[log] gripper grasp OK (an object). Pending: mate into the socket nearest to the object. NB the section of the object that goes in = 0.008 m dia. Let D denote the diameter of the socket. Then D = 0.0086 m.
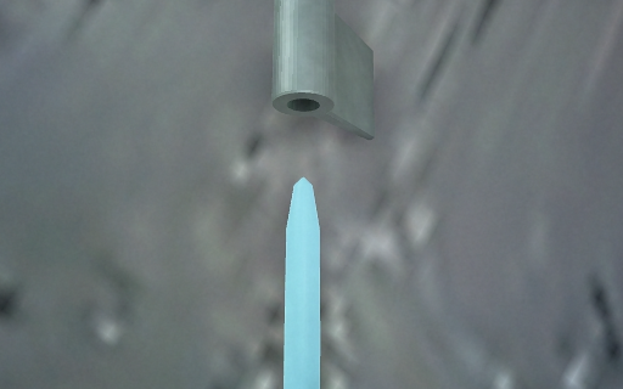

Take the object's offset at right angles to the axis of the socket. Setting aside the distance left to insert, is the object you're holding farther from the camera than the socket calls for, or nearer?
Nearer
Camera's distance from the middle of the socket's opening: 10.4 cm
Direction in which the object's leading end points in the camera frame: [0.01, -1.00, 0.07]
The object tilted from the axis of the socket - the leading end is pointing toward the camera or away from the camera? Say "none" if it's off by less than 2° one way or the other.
Toward
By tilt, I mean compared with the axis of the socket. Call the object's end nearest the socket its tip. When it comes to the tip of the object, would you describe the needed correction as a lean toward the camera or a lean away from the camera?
Away
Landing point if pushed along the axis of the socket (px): (304, 99)
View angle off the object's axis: 83.2°
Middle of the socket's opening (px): (303, 105)
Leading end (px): (303, 176)
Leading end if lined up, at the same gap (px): (302, 179)
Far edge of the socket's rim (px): (303, 111)
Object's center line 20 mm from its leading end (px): (302, 258)
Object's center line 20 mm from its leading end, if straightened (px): (302, 259)
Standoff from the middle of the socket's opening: 20 mm
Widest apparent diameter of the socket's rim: 33 px
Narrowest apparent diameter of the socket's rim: 13 px
